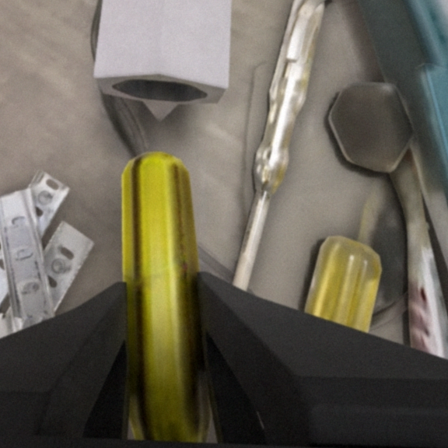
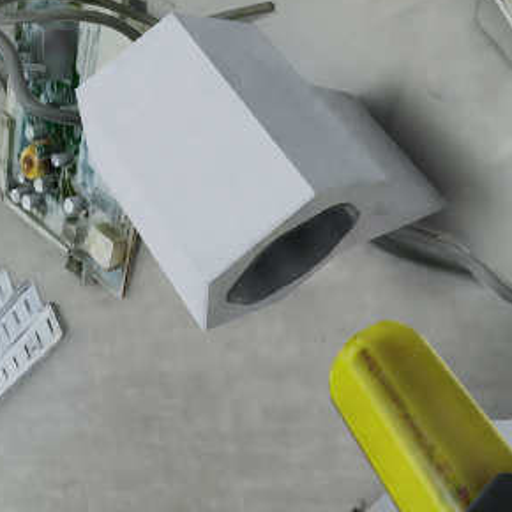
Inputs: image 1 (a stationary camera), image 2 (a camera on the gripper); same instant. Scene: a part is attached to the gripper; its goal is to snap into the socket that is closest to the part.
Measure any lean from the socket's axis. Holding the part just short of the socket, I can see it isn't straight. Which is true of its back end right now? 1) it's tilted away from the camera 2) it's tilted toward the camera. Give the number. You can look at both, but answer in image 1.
2

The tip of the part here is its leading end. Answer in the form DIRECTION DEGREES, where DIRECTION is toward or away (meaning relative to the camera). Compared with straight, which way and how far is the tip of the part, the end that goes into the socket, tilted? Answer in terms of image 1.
away 11

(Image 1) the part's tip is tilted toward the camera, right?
no

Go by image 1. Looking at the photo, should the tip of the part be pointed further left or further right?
It should be pointed further right.

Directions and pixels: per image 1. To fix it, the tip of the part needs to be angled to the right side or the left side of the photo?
It needs to be angled to the right side.

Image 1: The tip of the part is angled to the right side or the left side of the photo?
It is angled to the left side.
